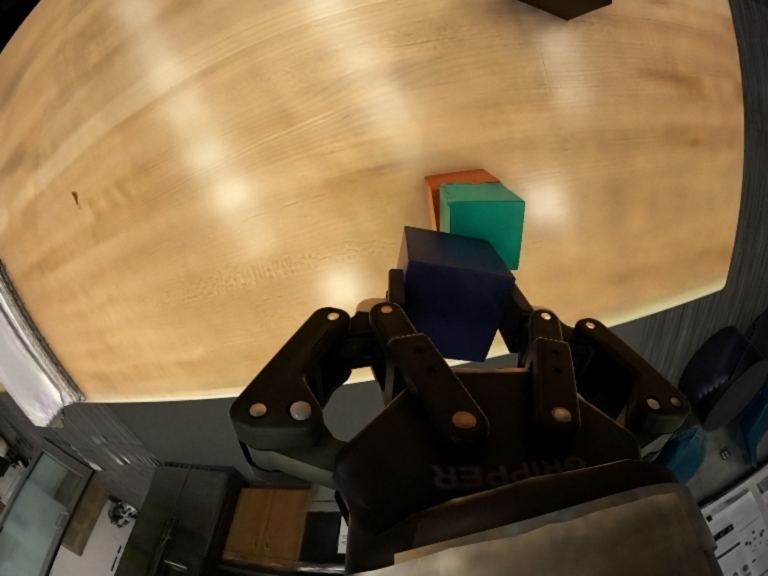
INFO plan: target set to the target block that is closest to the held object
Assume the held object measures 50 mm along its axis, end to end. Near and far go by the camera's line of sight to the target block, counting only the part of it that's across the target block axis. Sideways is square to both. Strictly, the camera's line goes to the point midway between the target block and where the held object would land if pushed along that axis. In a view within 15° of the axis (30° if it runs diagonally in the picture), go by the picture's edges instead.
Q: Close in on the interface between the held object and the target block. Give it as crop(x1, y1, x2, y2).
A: crop(310, 80, 590, 360)
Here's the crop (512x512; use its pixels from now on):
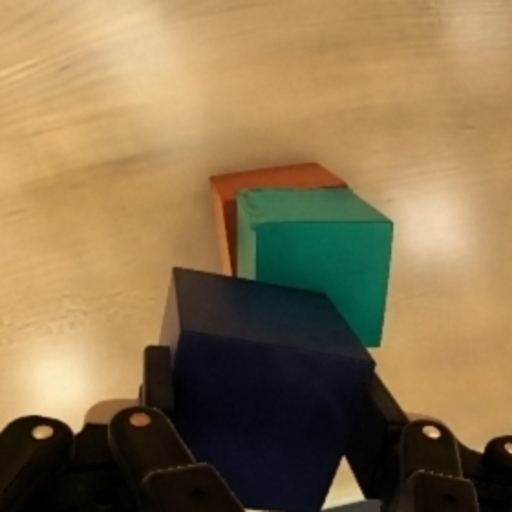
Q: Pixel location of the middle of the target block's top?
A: x=321, y=288
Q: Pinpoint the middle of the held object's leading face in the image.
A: x=234, y=350
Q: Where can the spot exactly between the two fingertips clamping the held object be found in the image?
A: x=252, y=377
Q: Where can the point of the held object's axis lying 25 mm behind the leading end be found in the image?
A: x=245, y=387
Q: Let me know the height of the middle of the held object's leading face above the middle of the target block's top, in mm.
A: 1.9
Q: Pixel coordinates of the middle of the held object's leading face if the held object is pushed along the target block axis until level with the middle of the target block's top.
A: x=234, y=347
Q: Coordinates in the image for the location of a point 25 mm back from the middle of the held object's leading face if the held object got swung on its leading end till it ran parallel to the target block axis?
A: x=244, y=389
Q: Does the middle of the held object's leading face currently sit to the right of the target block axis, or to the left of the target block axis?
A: Left
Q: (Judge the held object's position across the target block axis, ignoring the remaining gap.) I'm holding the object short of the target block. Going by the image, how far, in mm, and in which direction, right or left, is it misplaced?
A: 33.6 mm, left
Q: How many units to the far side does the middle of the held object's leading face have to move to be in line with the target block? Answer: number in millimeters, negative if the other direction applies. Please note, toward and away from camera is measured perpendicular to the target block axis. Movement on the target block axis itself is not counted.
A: -6.6
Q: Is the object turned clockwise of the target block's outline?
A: Yes.
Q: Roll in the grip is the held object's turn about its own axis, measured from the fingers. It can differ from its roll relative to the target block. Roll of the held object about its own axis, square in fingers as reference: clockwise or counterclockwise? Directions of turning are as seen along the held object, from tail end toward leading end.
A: Clockwise
